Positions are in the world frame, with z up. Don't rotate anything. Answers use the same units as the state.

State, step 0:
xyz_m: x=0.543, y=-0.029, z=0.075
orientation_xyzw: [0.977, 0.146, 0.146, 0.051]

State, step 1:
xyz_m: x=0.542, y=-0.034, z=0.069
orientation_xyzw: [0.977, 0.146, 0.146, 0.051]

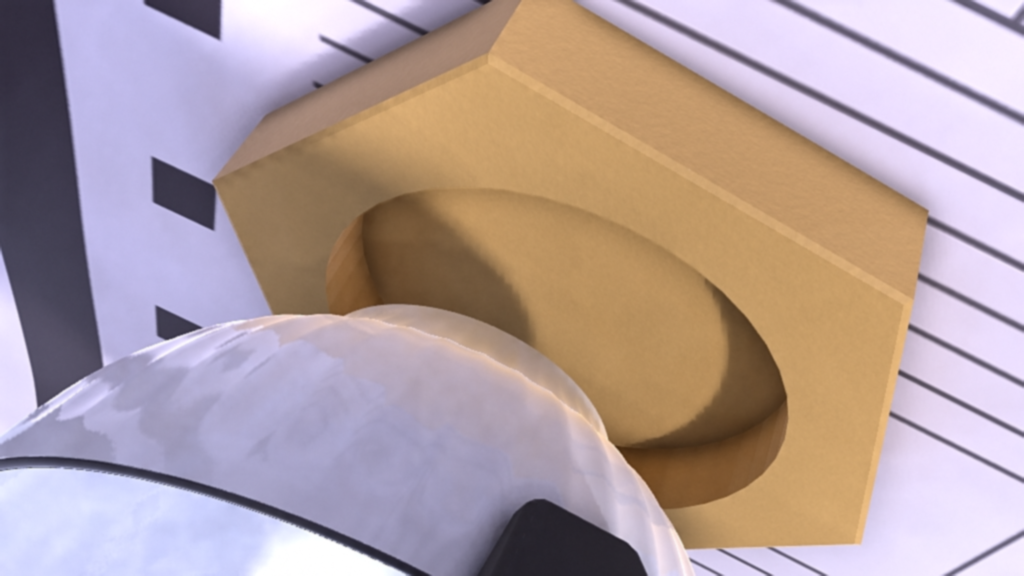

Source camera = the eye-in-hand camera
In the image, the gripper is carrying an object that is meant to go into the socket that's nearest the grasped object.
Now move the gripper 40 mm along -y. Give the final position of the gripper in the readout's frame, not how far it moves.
x=0.542, y=-0.074, z=0.069
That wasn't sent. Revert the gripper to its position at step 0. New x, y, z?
x=0.543, y=-0.029, z=0.075
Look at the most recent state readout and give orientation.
[0.977, 0.146, 0.146, 0.051]
